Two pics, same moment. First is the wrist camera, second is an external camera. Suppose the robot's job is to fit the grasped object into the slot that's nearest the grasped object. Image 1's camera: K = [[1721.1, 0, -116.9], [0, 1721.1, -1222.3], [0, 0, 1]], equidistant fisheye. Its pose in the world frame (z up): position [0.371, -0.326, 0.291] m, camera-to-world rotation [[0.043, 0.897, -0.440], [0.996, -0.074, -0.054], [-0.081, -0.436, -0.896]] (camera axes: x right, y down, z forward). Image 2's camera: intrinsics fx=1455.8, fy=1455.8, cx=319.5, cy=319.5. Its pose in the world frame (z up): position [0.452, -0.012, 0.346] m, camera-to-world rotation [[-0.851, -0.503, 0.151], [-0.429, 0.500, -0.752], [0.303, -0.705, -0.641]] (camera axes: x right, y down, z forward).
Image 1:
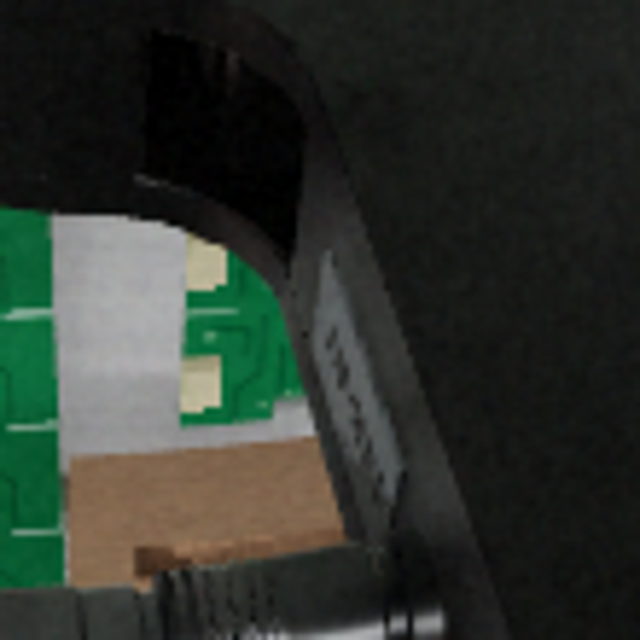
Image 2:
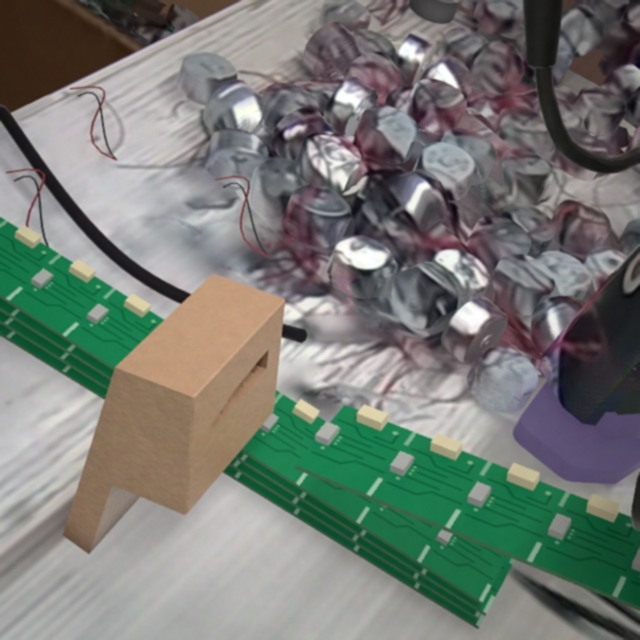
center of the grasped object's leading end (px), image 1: (298, 420)
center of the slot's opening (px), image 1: (262, 552)
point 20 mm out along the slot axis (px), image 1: (266, 461)
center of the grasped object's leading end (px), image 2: (320, 432)
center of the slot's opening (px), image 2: (240, 389)
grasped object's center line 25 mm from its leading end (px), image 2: (402, 465)
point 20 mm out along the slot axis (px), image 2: (303, 413)
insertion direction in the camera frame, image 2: [-0.90, -0.32, 0.30]
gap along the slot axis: 27.0 mm
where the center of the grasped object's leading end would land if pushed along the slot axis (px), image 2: (233, 399)
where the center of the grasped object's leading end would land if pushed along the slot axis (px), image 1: (292, 544)
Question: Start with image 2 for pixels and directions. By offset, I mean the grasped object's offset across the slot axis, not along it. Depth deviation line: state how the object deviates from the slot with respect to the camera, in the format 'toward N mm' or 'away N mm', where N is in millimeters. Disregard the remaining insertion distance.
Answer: toward 2.5 mm
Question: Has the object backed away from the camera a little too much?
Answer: No
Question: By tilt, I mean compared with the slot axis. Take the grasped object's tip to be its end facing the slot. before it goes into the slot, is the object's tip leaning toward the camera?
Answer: no
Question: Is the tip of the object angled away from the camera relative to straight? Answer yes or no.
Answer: yes
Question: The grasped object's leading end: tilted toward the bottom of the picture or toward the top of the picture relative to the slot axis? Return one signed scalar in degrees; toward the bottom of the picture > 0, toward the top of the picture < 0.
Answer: -1
